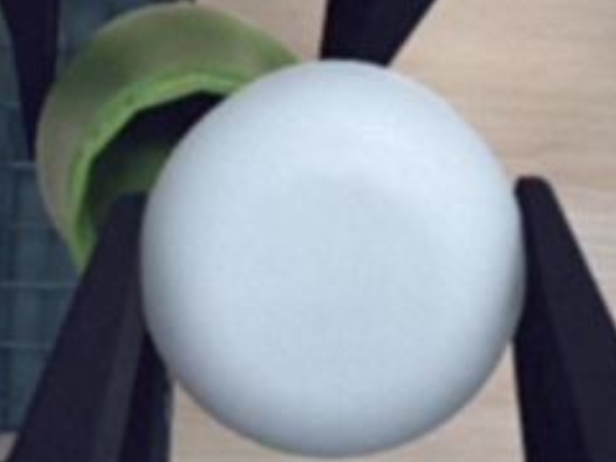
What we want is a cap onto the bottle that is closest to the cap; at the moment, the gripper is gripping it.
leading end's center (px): [334, 227]
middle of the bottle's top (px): [207, 218]
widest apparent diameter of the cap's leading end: 335 px
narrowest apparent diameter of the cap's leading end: 327 px
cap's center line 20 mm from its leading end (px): [334, 265]
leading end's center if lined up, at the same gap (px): [211, 230]
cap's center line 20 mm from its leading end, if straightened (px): [365, 258]
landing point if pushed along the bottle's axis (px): [322, 215]
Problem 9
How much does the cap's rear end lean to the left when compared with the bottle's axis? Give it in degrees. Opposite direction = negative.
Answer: 10
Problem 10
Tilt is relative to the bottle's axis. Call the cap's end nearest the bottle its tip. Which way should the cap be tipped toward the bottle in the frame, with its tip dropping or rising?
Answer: dropping
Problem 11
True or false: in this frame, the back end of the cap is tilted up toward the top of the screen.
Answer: False
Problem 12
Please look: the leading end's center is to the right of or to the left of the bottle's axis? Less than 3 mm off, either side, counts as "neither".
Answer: right
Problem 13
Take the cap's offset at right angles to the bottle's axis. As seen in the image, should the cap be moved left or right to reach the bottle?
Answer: Left
